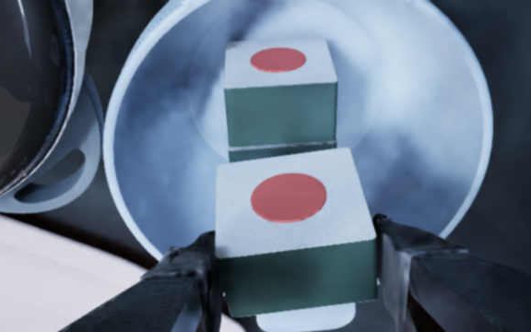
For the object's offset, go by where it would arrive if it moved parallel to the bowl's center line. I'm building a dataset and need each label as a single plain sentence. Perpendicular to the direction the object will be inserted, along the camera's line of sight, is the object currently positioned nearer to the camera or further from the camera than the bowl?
It is positioned nearer to the camera.
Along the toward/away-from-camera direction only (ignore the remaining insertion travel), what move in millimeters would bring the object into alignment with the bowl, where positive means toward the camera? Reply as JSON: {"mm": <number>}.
{"mm": -6.8}
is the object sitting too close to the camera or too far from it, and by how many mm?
too close to the camera, 6.8 mm
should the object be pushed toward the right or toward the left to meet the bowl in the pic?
toward the right
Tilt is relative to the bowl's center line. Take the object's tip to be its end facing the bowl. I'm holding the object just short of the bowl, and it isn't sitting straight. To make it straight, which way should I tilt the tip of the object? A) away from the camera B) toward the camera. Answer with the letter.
A
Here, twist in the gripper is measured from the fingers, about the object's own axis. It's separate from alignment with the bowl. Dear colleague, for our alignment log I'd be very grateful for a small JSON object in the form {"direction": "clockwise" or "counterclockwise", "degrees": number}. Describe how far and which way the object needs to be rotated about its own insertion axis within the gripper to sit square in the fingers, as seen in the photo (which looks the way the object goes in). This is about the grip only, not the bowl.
{"direction": "clockwise", "degrees": 5}
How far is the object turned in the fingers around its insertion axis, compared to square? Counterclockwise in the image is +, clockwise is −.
5°
